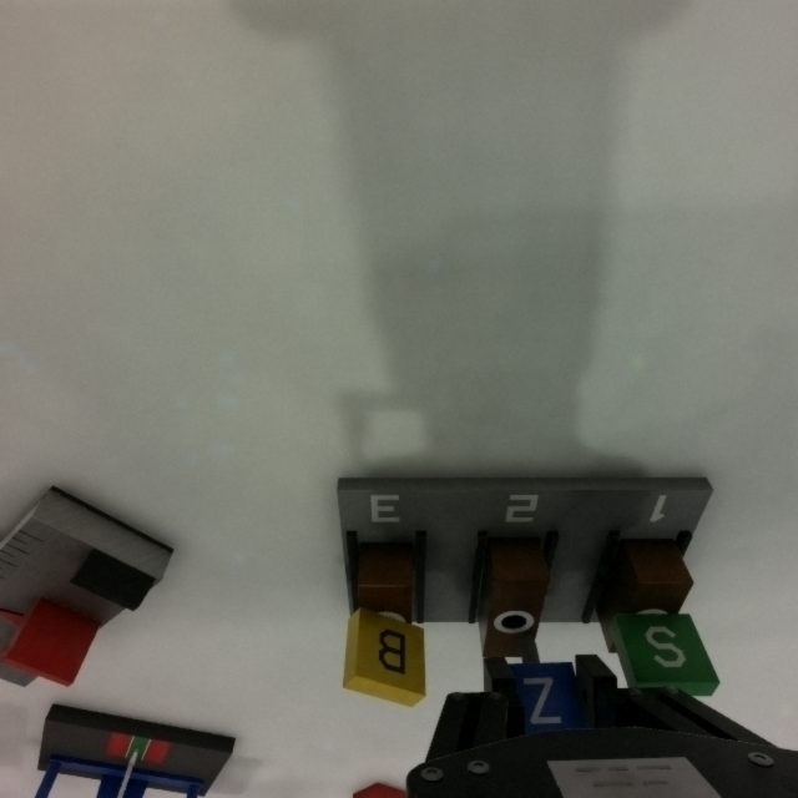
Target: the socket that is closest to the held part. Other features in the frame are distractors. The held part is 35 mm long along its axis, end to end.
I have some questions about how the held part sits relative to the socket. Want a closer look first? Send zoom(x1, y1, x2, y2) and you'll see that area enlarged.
zoom(440, 590, 590, 740)
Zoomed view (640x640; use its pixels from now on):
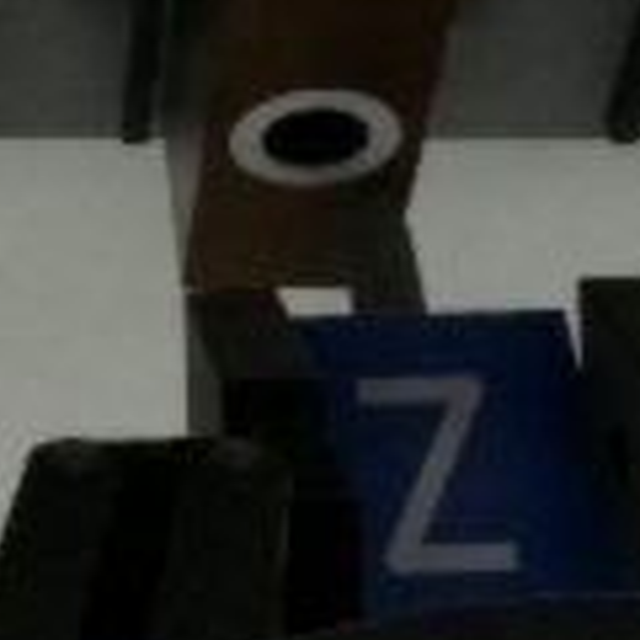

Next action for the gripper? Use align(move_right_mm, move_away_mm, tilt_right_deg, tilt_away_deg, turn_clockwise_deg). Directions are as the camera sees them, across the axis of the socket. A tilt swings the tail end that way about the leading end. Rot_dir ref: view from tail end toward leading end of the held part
align(-3.3, -9.1, -1, -5, 0)

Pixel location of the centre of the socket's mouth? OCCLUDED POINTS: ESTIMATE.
(315, 138)

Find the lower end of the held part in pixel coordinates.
(368, 202)

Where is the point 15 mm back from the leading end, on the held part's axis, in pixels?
(404, 387)

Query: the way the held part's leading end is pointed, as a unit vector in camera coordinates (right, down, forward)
[-0.02, -0.66, 0.75]

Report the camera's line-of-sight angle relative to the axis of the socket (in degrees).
59

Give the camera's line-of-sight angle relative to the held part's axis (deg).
65

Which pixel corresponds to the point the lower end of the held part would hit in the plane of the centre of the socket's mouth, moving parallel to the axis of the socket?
(366, 192)

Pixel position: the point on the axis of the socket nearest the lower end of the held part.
(317, 148)

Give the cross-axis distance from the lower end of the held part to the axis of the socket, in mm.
9.7
